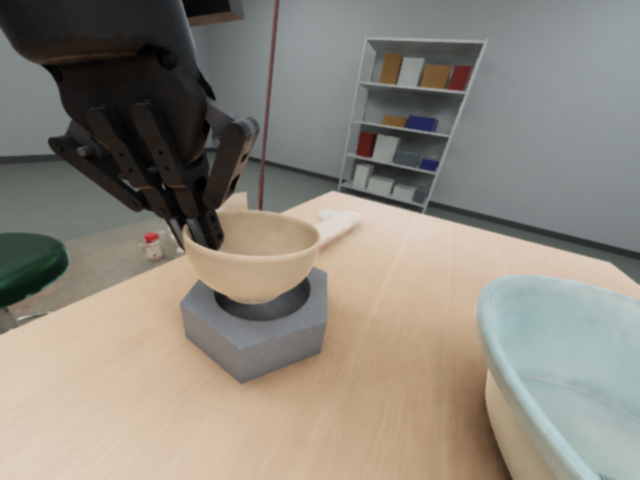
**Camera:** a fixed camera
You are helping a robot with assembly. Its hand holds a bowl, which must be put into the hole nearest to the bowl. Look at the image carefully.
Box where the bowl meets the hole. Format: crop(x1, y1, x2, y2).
crop(140, 190, 340, 390)
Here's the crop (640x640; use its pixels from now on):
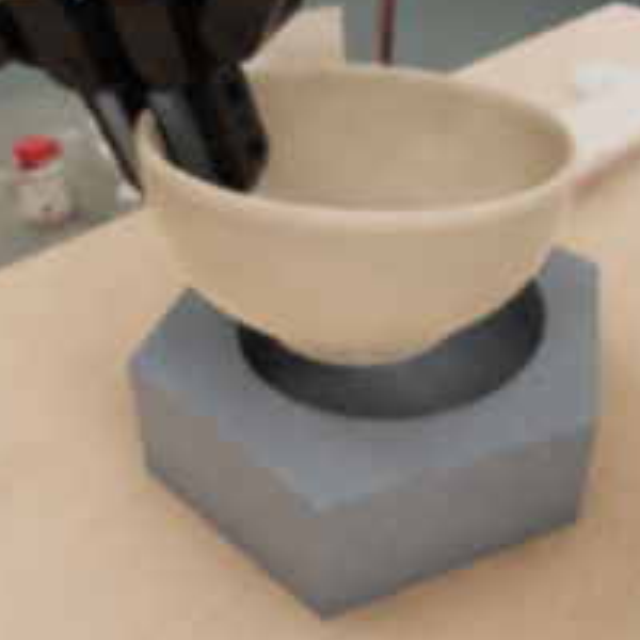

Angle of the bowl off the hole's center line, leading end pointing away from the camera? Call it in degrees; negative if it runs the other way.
-6

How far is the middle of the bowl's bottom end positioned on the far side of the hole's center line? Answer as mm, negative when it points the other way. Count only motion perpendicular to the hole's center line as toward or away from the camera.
-4.4

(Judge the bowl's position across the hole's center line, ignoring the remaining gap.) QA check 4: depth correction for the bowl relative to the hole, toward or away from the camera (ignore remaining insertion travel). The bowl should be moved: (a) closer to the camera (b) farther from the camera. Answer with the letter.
b

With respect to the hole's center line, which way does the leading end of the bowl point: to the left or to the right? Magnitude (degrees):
left, 2 degrees

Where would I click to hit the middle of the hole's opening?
(398, 304)

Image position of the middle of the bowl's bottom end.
(365, 308)

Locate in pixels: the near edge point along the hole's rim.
(398, 419)

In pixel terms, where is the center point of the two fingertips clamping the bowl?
(204, 174)

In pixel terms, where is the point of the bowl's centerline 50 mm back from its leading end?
(374, 133)

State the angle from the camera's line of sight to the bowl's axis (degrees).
56 degrees

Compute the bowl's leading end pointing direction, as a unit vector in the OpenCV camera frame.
[-0.15, 0.92, 0.36]

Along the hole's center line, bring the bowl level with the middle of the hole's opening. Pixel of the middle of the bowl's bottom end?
(365, 315)

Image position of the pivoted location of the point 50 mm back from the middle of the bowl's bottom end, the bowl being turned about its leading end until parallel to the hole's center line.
(367, 141)

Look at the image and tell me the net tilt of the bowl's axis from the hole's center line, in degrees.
6 degrees
